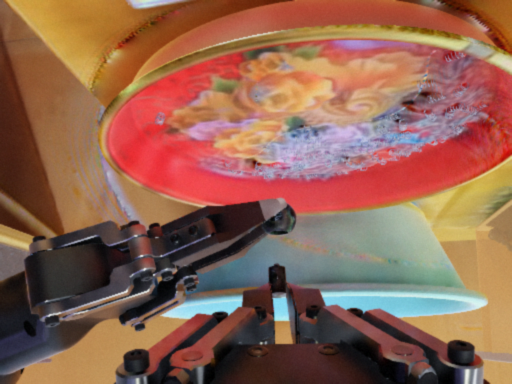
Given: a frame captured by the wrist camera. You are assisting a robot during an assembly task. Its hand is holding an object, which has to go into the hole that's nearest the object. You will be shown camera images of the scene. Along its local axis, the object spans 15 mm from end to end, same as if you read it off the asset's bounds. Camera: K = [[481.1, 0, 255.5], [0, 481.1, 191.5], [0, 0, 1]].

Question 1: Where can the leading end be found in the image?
(276, 264)

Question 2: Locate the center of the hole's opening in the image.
(278, 232)

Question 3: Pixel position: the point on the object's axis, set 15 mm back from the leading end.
(278, 294)

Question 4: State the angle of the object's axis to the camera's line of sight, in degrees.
70°

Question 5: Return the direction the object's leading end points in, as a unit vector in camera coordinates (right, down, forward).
[-0.03, -0.88, 0.48]

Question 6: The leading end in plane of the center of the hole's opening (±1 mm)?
No

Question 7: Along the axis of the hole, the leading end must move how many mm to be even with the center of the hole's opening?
15.6 mm

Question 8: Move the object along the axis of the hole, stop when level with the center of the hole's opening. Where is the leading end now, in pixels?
(275, 232)

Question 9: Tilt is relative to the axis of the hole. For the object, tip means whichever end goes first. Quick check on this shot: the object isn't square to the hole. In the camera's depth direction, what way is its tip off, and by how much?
Away from the camera, 11°
